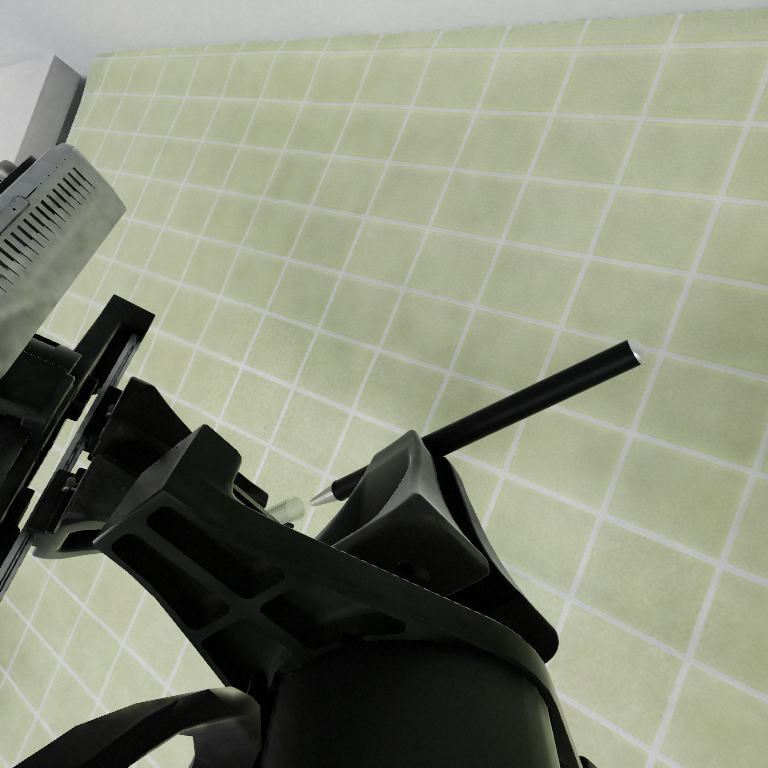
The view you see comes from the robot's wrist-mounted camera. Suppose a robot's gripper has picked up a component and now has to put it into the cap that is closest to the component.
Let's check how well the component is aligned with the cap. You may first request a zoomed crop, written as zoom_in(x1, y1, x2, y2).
zoom_in(250, 450, 370, 570)
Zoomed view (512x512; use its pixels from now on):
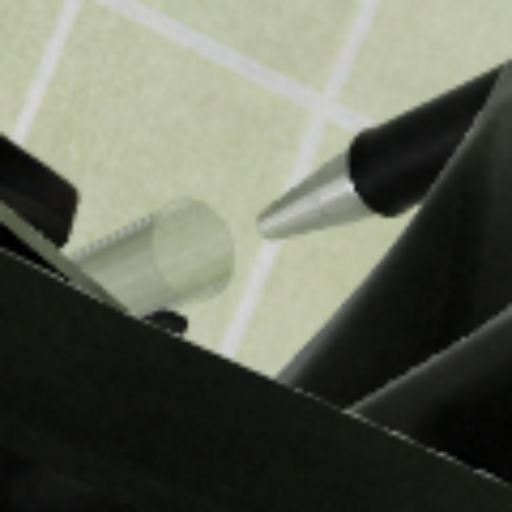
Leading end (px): (267, 226)
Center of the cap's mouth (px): (193, 249)
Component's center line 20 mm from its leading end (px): (415, 157)
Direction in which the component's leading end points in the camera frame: [-0.74, 0.43, 0.52]
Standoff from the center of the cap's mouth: 0.0015 m
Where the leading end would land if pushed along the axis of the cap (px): (257, 230)
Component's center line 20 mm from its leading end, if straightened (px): (403, 163)
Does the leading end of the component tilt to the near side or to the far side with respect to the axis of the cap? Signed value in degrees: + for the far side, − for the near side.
-5
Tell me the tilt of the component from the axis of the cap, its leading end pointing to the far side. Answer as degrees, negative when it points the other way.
-5
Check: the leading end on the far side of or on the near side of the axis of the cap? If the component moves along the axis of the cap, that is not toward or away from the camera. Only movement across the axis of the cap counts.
Far side
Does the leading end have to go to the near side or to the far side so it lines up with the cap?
Near side
